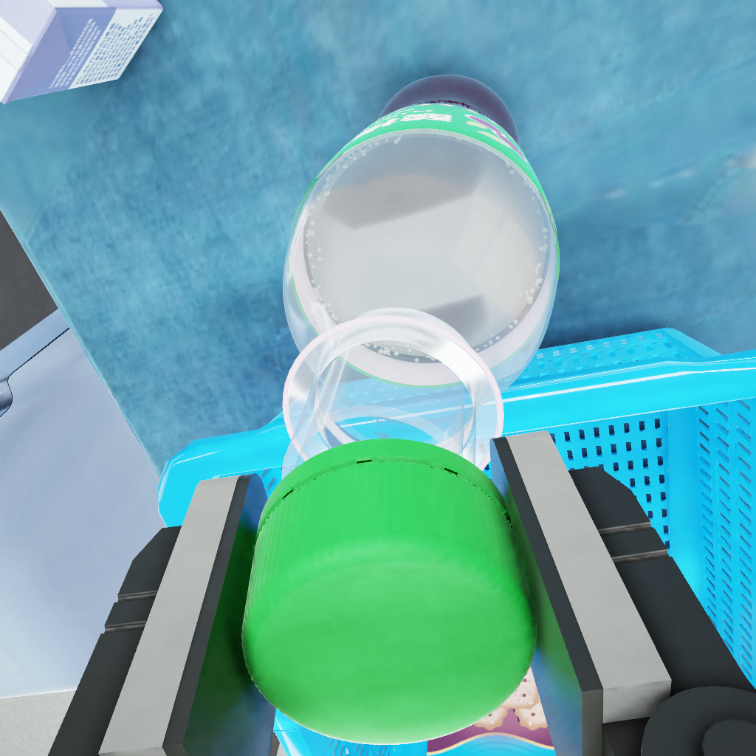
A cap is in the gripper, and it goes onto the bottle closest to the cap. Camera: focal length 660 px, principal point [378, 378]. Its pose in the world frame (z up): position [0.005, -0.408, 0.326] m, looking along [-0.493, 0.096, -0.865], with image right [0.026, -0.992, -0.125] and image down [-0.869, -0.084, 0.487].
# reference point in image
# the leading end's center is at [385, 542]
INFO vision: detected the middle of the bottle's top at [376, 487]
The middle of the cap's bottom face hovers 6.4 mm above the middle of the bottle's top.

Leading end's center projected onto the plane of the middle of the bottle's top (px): [390, 507]
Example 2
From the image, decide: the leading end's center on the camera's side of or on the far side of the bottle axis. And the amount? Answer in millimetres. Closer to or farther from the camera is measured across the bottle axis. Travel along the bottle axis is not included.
Far side, 3 mm
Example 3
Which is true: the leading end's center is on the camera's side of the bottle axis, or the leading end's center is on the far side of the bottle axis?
Far side
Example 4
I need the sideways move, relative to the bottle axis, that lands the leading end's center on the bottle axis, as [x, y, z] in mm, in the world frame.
[3.0, 1.9, 0.0]
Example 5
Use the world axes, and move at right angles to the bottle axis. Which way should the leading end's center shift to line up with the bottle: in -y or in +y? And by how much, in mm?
+y, 2 mm
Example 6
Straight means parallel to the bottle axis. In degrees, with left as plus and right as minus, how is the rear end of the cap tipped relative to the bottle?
-8°
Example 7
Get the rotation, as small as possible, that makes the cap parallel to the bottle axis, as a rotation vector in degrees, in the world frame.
[-8, -1, 0]
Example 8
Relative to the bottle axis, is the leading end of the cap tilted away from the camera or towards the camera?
Away
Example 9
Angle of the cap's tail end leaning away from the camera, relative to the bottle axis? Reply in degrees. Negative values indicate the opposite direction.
-2
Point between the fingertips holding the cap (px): [384, 545]
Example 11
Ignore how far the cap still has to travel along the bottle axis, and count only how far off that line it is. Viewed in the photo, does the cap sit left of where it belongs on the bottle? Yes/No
No
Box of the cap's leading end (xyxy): [257, 437, 510, 629]
